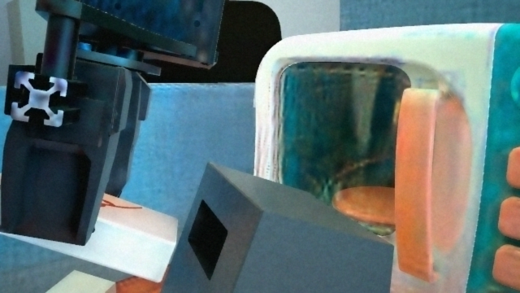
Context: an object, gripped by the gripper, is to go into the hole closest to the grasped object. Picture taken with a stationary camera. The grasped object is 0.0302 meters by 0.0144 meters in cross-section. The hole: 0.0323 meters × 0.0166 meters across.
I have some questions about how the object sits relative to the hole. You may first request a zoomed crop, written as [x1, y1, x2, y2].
[30, 63, 260, 293]
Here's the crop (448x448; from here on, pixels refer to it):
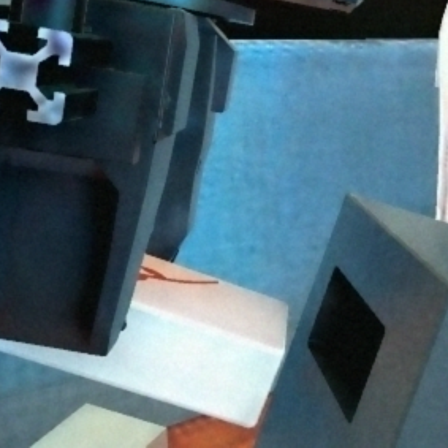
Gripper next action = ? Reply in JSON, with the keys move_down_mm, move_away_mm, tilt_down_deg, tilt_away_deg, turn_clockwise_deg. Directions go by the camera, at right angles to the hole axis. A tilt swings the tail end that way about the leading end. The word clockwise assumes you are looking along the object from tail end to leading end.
{"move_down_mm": -6.5, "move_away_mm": -13.7, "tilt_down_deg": 6, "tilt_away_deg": -12, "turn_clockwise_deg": 1}
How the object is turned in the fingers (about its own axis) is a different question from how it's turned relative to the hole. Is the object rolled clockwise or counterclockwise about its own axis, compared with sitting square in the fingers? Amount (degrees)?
1.3° counterclockwise
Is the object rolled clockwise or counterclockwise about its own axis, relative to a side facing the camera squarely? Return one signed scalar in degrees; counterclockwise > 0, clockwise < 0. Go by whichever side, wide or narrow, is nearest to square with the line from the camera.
-18.9
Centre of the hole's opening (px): (342, 337)
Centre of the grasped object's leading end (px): (273, 360)
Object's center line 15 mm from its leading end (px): (194, 334)
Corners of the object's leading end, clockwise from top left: (289, 302), (286, 352), (254, 432), (263, 367)
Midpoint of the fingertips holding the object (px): (97, 309)
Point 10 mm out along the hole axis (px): (288, 324)
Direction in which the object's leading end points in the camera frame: [0.91, 0.36, 0.20]
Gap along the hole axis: 0.0067 m
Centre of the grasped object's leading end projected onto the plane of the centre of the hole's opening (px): (308, 367)
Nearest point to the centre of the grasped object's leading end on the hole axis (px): (306, 329)
